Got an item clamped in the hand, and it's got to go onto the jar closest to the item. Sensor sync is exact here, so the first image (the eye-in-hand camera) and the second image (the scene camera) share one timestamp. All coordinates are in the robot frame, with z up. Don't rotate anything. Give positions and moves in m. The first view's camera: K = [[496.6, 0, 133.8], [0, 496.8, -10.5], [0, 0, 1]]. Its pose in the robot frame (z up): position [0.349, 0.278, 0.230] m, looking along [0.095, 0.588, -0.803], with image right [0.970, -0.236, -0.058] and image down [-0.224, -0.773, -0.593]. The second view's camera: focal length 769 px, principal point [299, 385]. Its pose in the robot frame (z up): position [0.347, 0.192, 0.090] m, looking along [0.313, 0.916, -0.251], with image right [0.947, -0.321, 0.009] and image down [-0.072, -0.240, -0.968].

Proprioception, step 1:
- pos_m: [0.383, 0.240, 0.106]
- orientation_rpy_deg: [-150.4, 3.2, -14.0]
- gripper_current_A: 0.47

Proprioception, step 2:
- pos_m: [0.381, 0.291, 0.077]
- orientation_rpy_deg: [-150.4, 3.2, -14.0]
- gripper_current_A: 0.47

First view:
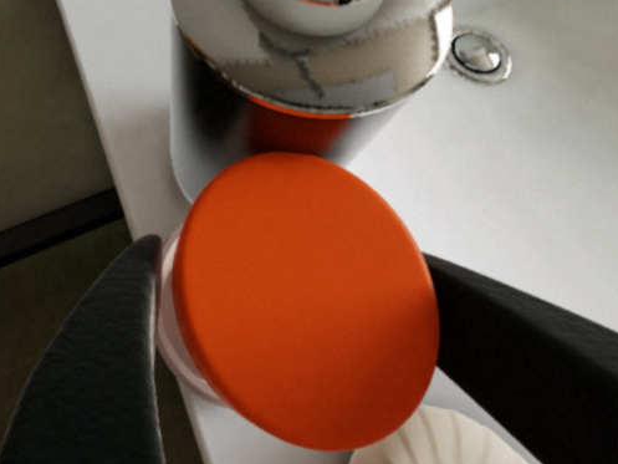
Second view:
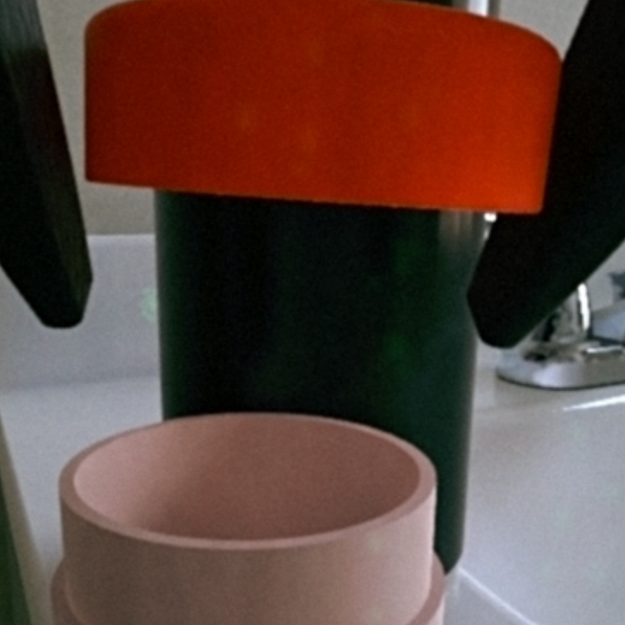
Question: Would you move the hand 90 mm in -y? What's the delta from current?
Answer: [0.000, -0.090, 0.000]
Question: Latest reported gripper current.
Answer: 0.47 A
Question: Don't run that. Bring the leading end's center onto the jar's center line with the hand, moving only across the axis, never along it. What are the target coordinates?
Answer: [0.373, 0.294, 0.077]
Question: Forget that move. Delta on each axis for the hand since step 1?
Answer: [-0.002, 0.051, -0.029]
